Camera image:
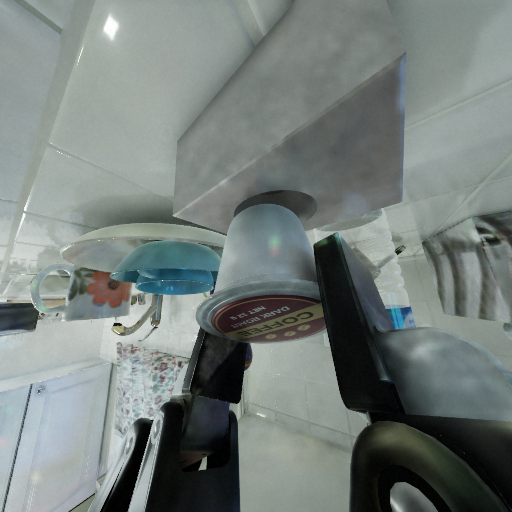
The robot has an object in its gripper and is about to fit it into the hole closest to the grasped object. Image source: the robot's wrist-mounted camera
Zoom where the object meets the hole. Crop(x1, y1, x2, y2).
crop(160, 160, 370, 370)
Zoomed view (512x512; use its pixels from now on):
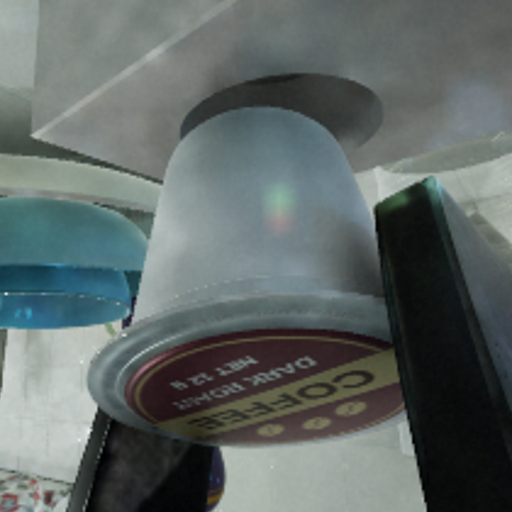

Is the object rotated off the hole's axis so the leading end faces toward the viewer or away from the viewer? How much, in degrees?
away, 27°

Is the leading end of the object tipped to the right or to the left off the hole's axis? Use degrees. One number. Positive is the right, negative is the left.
-1

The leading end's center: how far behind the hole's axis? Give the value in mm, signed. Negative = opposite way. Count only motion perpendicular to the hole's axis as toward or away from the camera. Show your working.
Leading end at [255, 181], hole at [279, 134]
Gap along the axis ≈ 8.7 mm
Pushed straight in, it lands at [253, 144]
Its miss has a component of 6.5 px away from the viewer
Scale that way ≈ 2.15 px/mm
Offset = 6.5 / 2.15 = 3.0 mm
Answer: 3.0
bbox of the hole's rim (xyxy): [179, 73, 383, 173]
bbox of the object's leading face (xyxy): [167, 102, 344, 239]
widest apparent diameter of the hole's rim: 206 px
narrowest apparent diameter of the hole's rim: 97 px
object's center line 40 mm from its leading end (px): [270, 360]
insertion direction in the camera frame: [-0.06, -0.97, 0.25]
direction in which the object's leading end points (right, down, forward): [-0.02, -0.75, 0.66]
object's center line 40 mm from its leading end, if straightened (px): [271, 381]
